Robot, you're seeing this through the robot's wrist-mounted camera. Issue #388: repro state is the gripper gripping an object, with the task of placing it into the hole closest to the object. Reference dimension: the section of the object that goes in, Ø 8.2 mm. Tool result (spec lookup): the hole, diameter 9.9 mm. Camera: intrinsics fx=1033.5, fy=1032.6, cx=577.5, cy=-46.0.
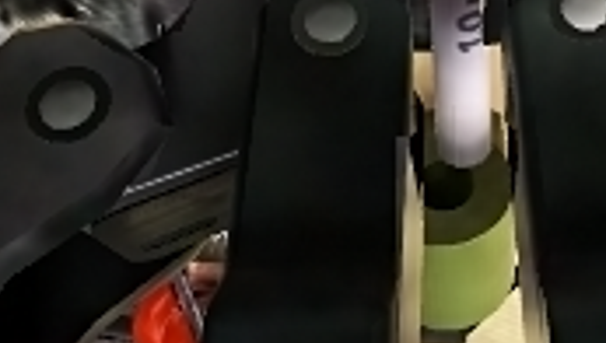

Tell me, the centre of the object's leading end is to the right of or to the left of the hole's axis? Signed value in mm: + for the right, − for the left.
3.4
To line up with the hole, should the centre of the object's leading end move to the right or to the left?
Left
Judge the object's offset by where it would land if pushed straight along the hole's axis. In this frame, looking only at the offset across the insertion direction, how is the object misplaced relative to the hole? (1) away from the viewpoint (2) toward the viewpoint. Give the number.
2
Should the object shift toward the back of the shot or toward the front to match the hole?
Toward the back
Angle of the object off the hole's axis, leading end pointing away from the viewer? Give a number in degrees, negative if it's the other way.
-4
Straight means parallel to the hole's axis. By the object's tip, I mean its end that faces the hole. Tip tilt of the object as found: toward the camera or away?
As found, the tip is tilted 4° toward the camera.
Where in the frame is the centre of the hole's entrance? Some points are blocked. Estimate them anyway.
(444, 184)
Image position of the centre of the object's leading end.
(464, 147)
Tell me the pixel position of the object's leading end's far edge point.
(462, 127)
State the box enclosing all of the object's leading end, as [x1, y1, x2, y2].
[437, 127, 491, 169]
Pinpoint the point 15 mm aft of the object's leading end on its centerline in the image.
(462, 78)
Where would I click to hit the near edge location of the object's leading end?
(466, 169)
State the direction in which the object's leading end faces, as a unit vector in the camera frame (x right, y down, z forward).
[-0.05, 0.78, 0.63]
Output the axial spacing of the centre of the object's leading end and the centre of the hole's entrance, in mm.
14.2 mm
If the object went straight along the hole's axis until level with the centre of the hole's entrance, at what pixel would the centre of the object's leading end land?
(467, 201)
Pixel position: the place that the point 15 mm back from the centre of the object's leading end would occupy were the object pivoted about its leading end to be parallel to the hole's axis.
(460, 83)
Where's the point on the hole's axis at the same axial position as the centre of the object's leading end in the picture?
(440, 131)
